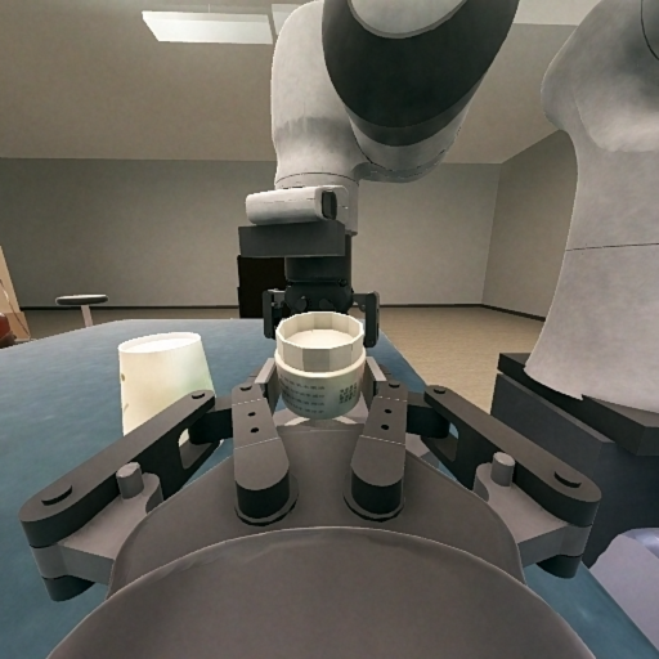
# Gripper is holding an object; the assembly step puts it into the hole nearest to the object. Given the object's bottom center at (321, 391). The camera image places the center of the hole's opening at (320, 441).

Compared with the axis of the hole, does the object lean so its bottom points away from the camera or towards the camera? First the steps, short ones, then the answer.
If it were straight, the object would be seen about 62° from end-on
It's seen about 51° from end-on
Its top leans 62 - 51 = 11° towards the camera, so its bottom points away from the camera
Answer: away
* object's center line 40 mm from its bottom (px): (320, 333)
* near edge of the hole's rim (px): (321, 474)
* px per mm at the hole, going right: 1.5
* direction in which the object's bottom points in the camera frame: [0.00, 0.90, 0.43]
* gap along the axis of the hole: 36.2 mm
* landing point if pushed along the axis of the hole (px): (321, 441)
